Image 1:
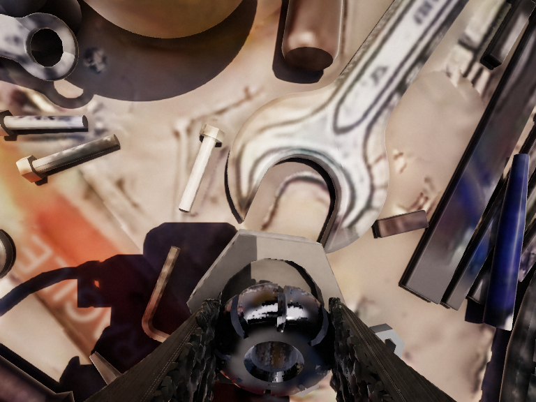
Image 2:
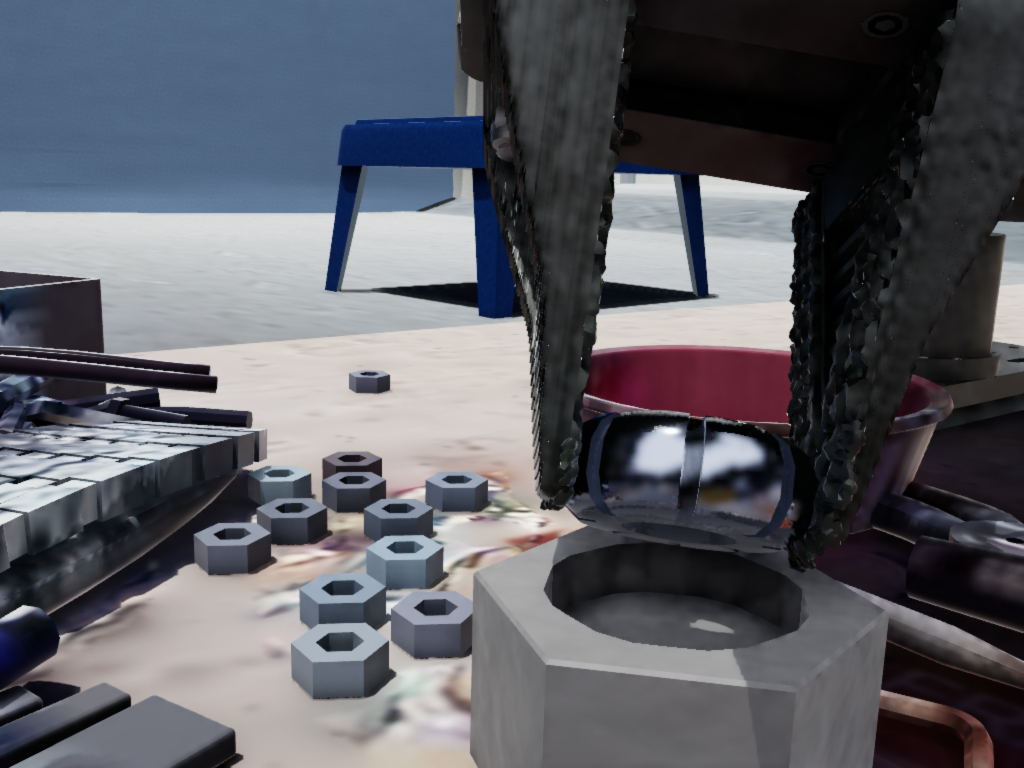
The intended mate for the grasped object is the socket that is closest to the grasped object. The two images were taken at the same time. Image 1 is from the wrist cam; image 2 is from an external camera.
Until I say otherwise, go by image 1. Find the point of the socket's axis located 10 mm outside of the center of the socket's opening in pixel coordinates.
(275, 322)
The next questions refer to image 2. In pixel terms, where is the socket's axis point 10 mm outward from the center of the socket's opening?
(678, 529)
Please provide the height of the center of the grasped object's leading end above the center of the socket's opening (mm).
9
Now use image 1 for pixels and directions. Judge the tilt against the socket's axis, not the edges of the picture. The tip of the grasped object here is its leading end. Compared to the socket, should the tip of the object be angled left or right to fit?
Left.
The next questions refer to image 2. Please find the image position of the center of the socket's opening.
(674, 589)
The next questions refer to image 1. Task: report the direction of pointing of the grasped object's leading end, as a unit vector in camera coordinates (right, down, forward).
[0.03, -0.41, 0.91]
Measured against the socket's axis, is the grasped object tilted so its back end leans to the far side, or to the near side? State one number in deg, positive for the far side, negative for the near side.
23
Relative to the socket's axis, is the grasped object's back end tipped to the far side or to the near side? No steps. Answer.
Far side
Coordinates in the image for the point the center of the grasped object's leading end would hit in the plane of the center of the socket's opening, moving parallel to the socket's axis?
(271, 312)
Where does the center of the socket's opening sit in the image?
(271, 312)
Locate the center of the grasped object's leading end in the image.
(274, 321)
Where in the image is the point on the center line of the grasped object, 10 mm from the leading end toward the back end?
(274, 346)
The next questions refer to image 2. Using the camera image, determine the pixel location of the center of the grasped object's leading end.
(678, 533)
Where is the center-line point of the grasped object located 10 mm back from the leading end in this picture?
(686, 471)
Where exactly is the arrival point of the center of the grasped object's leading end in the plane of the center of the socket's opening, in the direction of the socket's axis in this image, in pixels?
(674, 589)
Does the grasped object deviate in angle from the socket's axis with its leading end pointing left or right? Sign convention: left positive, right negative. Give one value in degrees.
3
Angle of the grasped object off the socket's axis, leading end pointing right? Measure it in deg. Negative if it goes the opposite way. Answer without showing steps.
-3
